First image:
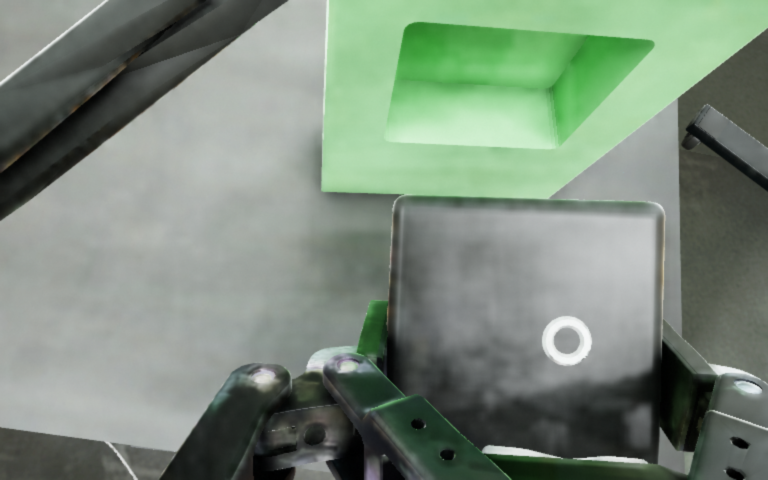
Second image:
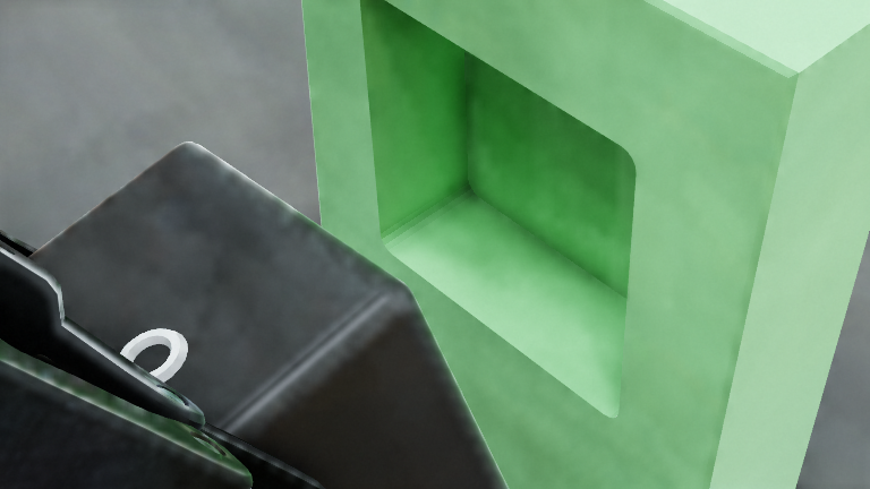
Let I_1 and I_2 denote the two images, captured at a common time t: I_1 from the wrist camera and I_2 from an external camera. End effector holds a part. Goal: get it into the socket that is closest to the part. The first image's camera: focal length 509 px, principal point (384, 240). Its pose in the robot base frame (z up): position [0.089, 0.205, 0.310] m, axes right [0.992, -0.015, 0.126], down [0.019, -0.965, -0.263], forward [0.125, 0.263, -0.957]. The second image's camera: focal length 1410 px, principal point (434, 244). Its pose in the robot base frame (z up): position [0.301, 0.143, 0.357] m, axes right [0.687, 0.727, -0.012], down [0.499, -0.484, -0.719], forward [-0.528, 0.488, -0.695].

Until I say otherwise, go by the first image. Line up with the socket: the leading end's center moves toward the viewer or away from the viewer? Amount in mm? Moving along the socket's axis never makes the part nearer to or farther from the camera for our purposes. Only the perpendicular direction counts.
6 mm toward
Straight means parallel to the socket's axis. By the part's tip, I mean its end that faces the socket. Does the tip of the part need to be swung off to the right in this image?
No.
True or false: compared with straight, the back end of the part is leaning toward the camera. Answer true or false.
false
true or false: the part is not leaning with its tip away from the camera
true
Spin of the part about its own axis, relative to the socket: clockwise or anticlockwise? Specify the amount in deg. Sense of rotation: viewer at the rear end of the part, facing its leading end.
11.2 degrees anticlockwise
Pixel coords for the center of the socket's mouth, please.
(498, 99)
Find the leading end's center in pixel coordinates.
(510, 210)
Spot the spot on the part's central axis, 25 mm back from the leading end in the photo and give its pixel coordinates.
(508, 284)
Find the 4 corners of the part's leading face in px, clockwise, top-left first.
(397, 192), (676, 200), (588, 223), (404, 217)
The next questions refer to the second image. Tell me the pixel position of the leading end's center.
(360, 329)
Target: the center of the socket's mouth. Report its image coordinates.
(490, 208)
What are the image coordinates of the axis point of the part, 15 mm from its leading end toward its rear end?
(303, 378)
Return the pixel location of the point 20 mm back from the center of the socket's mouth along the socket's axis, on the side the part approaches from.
(420, 254)
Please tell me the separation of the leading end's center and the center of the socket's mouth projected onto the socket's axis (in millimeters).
39
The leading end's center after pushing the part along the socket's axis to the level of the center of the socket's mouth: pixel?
(500, 234)
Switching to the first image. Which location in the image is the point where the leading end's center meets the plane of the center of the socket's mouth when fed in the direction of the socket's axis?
(502, 107)
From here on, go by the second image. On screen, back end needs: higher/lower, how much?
Higher, 6.2°
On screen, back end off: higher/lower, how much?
Lower, 6.2°
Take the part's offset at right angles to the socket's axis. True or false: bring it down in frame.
False
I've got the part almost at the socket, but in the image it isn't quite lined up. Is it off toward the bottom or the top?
bottom
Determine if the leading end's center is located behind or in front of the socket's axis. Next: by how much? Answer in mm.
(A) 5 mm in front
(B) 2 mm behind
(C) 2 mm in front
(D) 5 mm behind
B
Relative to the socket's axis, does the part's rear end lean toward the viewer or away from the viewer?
away
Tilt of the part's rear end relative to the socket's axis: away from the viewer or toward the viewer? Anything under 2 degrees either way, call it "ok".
away
